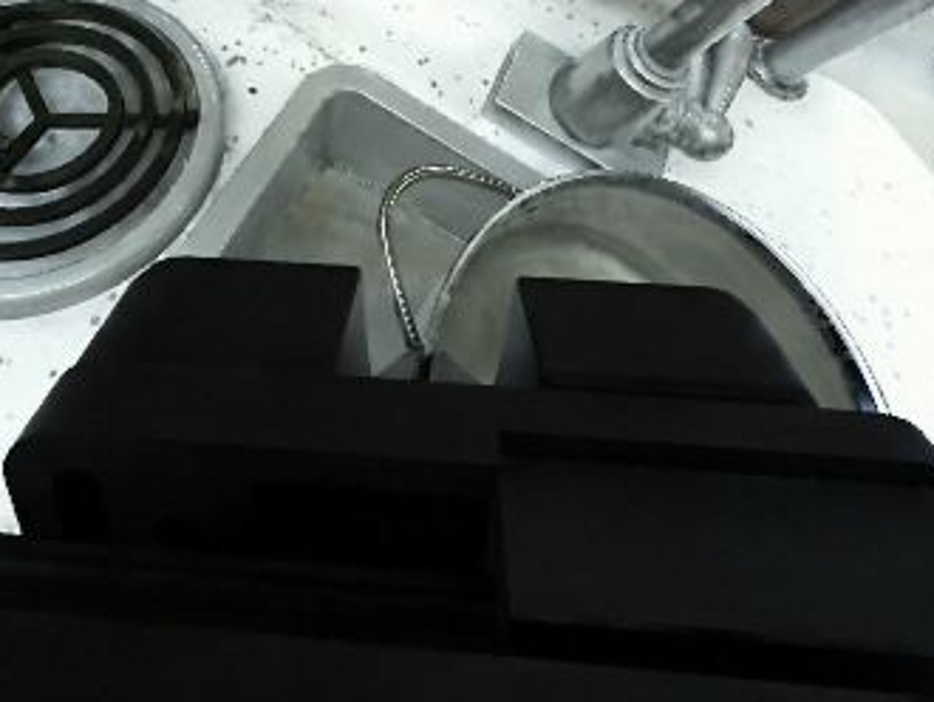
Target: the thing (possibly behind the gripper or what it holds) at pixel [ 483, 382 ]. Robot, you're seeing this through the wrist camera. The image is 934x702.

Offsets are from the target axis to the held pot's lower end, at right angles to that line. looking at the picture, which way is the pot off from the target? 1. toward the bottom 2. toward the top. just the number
1
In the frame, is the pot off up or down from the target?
down
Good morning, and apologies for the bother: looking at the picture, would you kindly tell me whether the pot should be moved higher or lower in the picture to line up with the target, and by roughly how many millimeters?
Higher, by 9 mm
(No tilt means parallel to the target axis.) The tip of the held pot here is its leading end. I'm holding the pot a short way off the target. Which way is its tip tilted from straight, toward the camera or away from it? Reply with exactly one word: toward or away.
away
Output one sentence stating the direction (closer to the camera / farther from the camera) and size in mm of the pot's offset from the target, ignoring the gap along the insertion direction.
The pot is 16 mm farther from the camera.
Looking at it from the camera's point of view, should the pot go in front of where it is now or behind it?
front
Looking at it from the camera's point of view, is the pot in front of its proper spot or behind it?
behind
